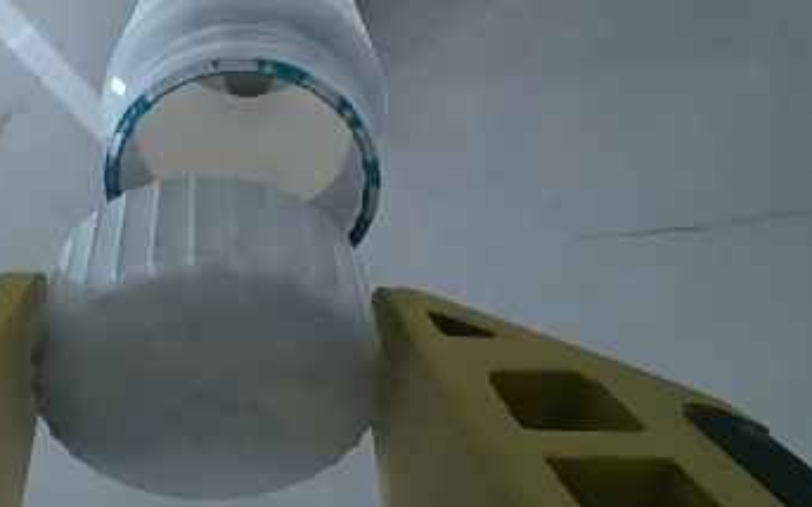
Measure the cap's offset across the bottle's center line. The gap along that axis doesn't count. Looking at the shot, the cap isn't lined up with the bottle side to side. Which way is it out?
Left
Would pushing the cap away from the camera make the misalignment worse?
Yes
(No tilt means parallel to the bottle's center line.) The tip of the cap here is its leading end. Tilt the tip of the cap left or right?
Right
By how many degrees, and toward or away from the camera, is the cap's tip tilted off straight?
5 degrees, toward the camera.
